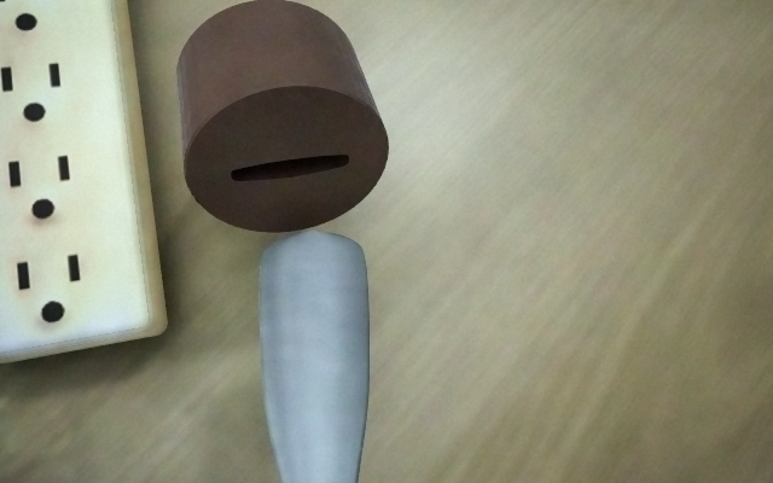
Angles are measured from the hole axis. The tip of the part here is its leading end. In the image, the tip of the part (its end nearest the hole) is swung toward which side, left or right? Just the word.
right
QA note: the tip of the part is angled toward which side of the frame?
Right
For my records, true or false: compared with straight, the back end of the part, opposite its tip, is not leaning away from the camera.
True
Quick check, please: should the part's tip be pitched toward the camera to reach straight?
Yes
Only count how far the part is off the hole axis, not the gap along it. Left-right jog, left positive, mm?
1.4 mm
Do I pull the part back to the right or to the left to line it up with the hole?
left
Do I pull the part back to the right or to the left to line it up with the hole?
left
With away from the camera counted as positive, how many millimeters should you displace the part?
-10.6 mm
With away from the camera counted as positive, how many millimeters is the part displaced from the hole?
10.6 mm
